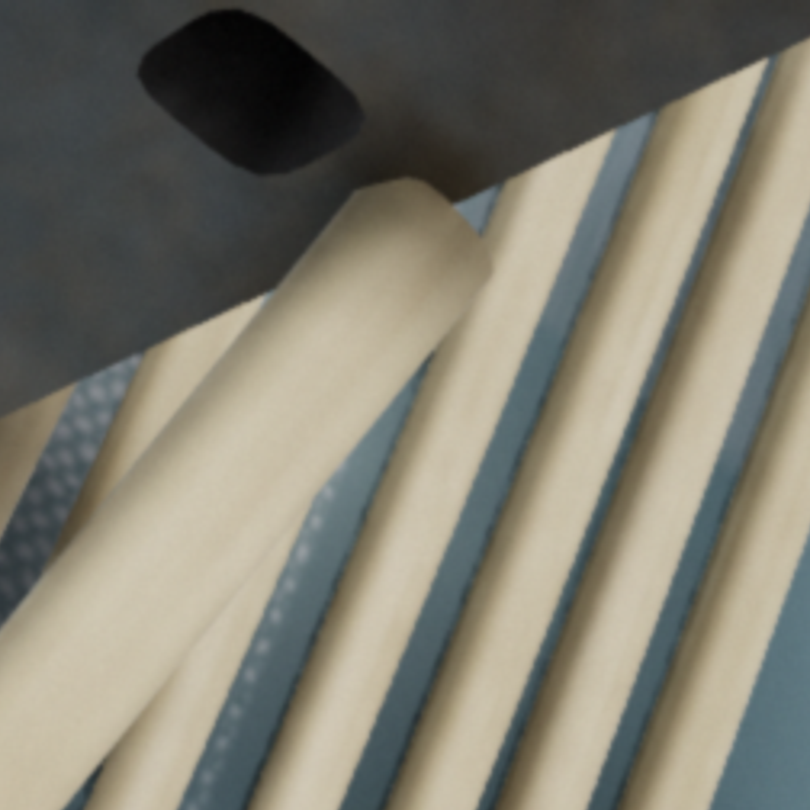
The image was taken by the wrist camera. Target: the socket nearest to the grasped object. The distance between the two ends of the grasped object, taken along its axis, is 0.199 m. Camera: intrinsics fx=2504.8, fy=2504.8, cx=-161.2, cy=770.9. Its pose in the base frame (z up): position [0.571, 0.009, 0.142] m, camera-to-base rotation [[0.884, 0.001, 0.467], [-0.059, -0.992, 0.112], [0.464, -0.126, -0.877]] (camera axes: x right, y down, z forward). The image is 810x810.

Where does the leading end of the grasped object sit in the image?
(430, 224)
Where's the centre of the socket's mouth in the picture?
(249, 95)
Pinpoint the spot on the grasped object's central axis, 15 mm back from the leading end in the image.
(198, 511)
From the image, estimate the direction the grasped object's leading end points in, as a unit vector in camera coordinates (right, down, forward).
[0.63, -0.77, 0.12]
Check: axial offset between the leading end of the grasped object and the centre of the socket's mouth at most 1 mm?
Yes
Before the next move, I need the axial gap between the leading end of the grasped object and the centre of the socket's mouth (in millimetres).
1.0
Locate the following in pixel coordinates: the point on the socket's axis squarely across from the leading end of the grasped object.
(240, 114)
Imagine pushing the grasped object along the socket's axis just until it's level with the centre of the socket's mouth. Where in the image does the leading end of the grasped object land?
(438, 204)
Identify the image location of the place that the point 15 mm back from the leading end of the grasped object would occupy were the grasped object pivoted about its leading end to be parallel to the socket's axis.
(298, 534)
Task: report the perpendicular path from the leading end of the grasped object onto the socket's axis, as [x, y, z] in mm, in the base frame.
[-7.2, 4.4, -2.2]
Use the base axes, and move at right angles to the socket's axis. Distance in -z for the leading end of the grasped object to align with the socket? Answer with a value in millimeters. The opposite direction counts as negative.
2.2
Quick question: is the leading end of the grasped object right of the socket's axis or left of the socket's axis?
Right
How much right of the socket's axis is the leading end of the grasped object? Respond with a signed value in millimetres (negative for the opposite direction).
8.5
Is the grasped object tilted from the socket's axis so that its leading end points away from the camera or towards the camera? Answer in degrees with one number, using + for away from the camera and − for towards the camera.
-11.5
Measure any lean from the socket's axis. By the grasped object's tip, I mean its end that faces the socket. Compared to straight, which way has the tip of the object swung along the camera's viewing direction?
Toward the camera
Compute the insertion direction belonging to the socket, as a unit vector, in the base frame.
[0.52, 0.85, 0.00]
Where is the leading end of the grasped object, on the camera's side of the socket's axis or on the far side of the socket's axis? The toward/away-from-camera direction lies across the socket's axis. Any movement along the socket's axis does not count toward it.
Far side
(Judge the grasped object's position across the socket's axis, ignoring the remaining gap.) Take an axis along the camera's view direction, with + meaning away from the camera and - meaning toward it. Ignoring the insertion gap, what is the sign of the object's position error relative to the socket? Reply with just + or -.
+
